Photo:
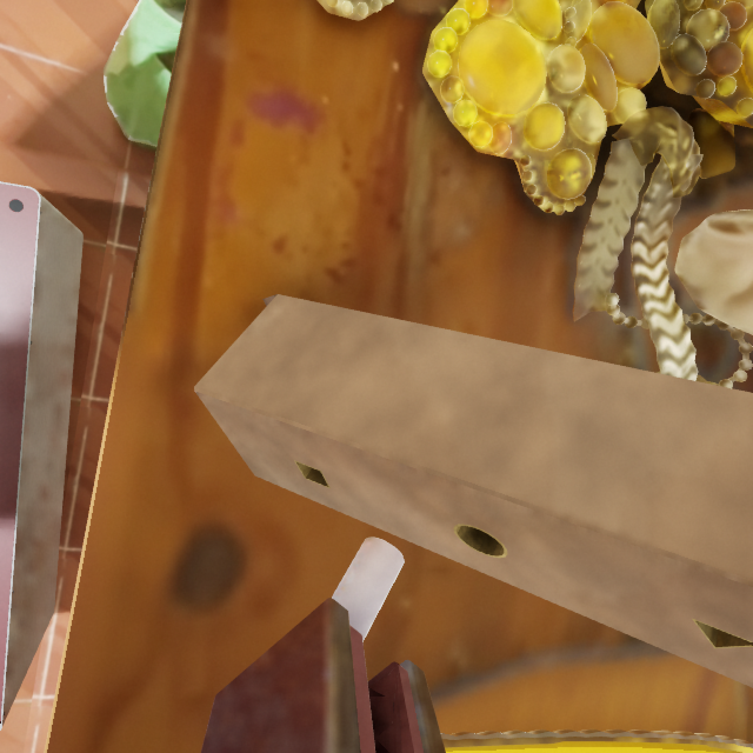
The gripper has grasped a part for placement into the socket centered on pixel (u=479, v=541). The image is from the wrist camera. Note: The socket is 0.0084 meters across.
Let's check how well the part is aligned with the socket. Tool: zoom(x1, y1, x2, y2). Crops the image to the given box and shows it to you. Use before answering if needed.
zoom(260, 370, 590, 700)
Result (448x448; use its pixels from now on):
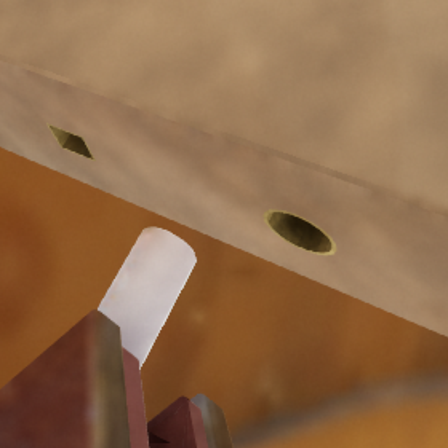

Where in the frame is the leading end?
(171, 242)

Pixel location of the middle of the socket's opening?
(298, 232)

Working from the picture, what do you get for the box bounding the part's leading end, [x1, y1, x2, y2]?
[145, 224, 198, 259]

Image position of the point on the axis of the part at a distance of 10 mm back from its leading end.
(128, 319)

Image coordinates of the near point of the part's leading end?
(173, 232)

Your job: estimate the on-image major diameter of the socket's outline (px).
72 px

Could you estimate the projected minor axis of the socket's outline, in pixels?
26 px

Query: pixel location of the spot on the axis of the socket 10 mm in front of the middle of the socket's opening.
(264, 308)

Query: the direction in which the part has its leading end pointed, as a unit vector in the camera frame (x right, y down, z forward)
[0.49, -0.71, 0.51]

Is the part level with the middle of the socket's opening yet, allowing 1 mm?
No

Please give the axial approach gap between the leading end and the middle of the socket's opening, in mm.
8 mm

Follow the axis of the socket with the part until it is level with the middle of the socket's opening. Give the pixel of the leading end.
(203, 183)

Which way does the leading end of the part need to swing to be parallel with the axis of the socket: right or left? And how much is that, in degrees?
0 deg

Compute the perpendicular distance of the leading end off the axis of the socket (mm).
13 mm
